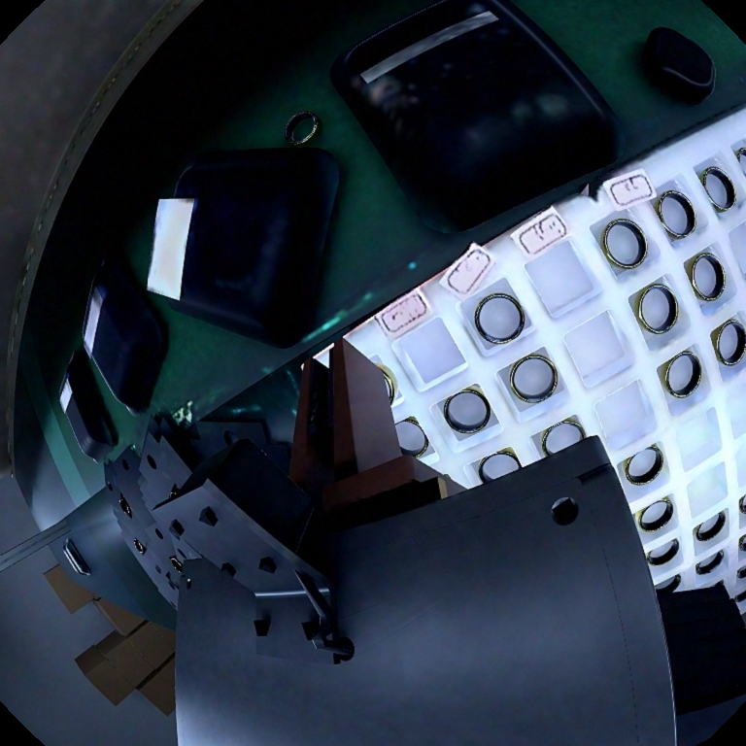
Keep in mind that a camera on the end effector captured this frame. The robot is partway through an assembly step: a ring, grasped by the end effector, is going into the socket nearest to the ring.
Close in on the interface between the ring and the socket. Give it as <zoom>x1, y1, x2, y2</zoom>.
<zoom>260, 260, 440, 440</zoom>
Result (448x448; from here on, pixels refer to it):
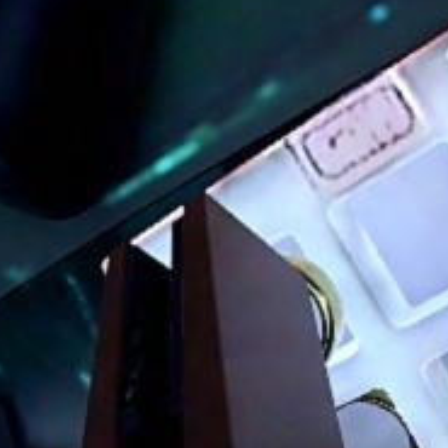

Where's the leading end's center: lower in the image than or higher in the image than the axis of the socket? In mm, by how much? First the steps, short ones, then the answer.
Leading end at (282, 313), socket at (271, 319)
Gap along the axis ≈ 14.3 mm
Pushed straight in, it lands at (308, 294)
Its miss has a component of 29.2 px up in the image
Scale that way ≈ 4.84 px/mm
Offset = 29.2 / 4.84 = 6.0 mm
Final answer: Higher, 6.0 mm

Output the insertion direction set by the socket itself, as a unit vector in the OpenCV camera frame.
[0.35, -0.23, 0.91]
